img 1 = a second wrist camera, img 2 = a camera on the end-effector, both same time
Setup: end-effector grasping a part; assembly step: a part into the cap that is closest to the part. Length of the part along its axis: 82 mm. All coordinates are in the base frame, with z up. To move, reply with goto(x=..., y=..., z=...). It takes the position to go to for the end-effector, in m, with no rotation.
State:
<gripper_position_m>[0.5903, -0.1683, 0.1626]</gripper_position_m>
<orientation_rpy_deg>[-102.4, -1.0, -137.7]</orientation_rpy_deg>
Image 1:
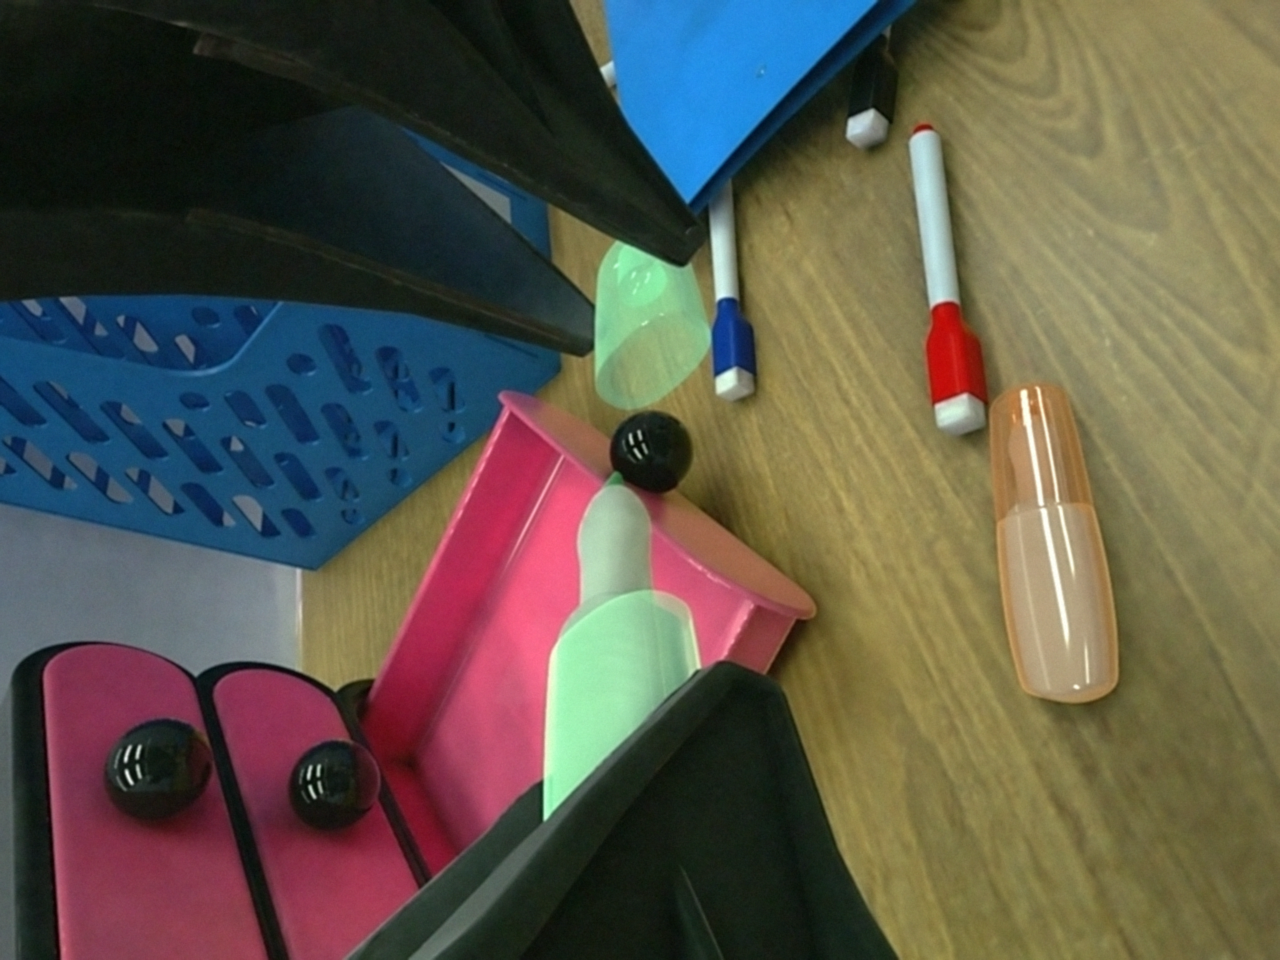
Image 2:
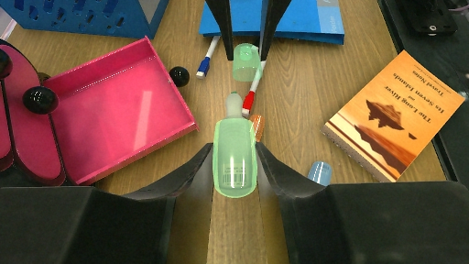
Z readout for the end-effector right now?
0.1626 m
